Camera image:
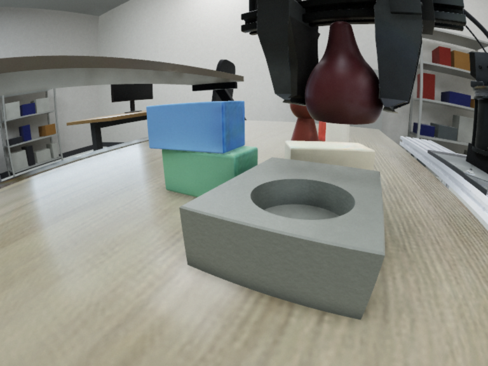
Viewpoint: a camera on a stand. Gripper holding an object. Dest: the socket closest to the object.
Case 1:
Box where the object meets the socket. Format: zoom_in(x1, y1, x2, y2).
zoom_in(160, 10, 440, 290)
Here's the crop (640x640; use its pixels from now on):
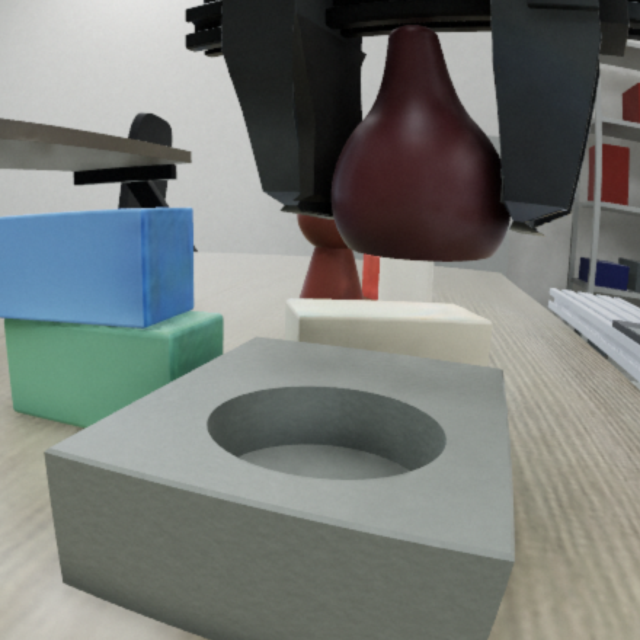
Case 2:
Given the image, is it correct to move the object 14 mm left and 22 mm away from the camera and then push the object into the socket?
No. That move goes the wrong way. Swing the object's rear end 2° right and 6° away from the camera, pivoting on its lower end. Shift the object 14 mm left and 22 mm toward the camera. Then push it straight in.
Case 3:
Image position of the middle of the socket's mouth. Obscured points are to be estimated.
[327, 423]
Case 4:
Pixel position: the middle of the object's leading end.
[421, 247]
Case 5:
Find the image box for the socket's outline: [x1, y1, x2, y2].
[206, 386, 445, 479]
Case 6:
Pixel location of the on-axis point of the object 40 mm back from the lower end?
[412, 30]
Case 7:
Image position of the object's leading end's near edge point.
[426, 262]
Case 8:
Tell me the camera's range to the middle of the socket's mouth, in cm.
9.1 cm
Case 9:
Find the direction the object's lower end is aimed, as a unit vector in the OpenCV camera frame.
[0.09, 0.91, 0.41]
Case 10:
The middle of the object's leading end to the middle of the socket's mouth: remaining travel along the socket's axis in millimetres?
28 mm
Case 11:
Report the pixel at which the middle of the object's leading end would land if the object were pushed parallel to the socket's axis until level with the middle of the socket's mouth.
[409, 390]
